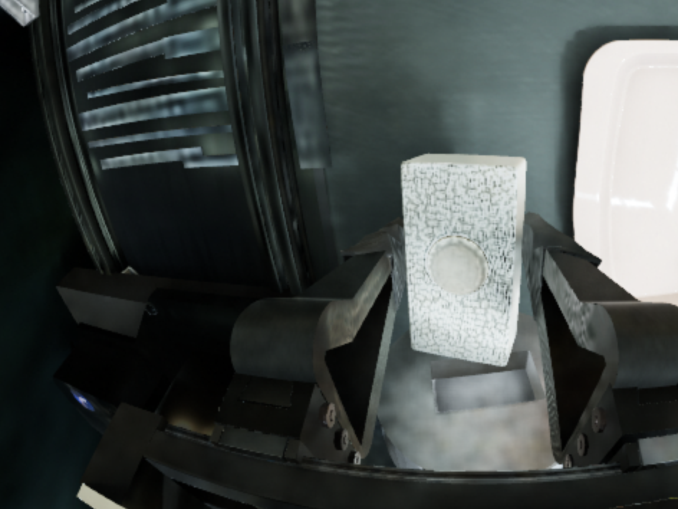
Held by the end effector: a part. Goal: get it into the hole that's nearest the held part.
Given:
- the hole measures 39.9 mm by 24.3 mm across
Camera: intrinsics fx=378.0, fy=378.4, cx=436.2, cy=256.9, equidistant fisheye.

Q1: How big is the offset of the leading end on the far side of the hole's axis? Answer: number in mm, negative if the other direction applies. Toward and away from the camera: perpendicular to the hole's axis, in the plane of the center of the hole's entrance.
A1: 12
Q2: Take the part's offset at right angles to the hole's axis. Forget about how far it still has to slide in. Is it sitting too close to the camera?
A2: No
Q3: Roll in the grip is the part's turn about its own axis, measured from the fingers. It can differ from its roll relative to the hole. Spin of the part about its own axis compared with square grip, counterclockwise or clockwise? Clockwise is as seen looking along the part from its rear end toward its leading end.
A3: clockwise
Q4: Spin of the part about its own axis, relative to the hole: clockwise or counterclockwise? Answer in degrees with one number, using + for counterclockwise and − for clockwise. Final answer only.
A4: -25
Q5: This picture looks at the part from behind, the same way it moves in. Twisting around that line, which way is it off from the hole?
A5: Clockwise.
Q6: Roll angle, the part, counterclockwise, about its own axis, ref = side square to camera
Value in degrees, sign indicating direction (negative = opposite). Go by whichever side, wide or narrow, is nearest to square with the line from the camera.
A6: -15
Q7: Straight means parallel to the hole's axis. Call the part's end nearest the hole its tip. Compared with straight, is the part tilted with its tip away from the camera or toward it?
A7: It's tilted with its tip toward the camera.
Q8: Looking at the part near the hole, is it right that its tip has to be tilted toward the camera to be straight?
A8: No
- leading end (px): (464, 343)
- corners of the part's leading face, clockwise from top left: (430, 322), (515, 336), (506, 368), (410, 350)
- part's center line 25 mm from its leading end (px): (465, 285)
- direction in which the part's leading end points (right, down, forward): [0.02, 0.92, 0.39]
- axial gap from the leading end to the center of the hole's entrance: 6 mm
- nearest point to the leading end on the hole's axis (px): (487, 369)
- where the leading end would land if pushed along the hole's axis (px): (464, 354)
